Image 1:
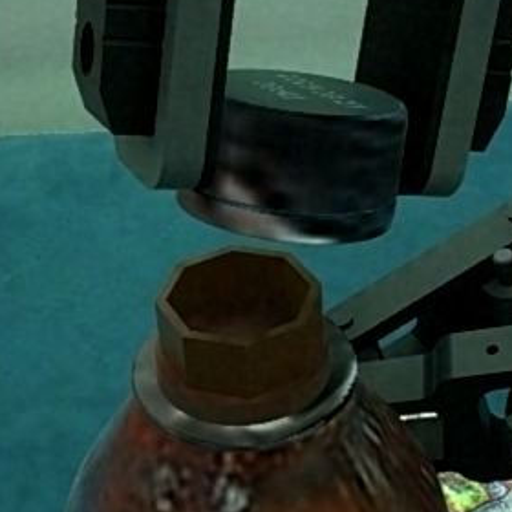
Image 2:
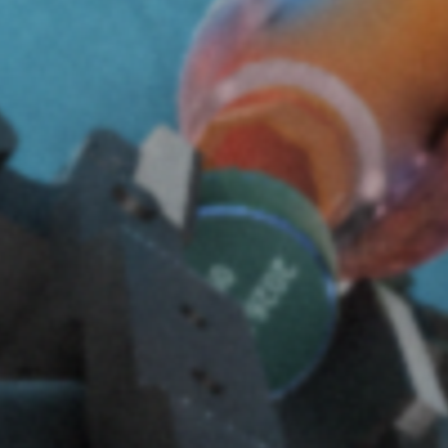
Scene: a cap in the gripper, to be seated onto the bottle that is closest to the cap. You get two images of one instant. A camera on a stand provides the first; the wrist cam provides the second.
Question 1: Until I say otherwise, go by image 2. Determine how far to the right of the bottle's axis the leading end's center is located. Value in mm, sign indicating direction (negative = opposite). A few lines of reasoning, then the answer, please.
Leading end at (231, 267), bottle at (254, 187)
Gap along the axis ≈ 14.9 mm
Pushed straight on, it lands at (266, 233)
Its miss has a component of 13.4 px to the right
Scale that way ≈ 6.49 px/mm
Offset = 13.4 / 6.49 = 2.1 mm
Answer: 2.1

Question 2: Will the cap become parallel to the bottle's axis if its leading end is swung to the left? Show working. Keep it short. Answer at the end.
Leading end at (231, 267)
10 mm back along its center line: (228, 294)
If it were straight, that would be at (204, 293)
The difference has a component of 22.9 px to the right
At about 7.32 px/mm, that's 22.9 / 7.32 = 3.1 mm
Its back end leans asin(3.1 / 10) = 18° that way, so its leading end points to the left
Answer: No

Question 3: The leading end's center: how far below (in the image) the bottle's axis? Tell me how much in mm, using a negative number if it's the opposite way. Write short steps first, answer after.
Leading end at (231, 267), bottle at (254, 187)
Gap along the axis ≈ 14.9 mm
Pushed straight on, it lands at (266, 233)
Its miss has a component of 43.4 px toward the bottom of the picture
Scale that way ≈ 6.43 px/mm
Offset = 43.4 / 6.43 = 6.7 mm
Answer: 6.7

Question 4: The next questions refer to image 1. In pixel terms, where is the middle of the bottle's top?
(238, 291)

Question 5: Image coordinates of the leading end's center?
(284, 208)

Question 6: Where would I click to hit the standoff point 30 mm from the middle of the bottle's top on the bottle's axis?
(226, 99)

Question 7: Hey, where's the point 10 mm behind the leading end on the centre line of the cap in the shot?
(293, 133)

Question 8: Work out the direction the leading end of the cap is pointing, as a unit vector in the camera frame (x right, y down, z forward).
[-0.12, 0.94, 0.32]

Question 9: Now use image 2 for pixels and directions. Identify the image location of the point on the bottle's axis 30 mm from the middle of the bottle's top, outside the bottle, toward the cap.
(174, 256)

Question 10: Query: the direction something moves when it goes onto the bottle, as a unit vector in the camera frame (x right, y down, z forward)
[0.38, -0.18, 0.91]

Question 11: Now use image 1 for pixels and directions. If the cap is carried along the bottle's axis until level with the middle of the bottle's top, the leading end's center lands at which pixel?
(287, 298)

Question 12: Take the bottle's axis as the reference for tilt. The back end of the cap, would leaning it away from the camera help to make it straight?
No
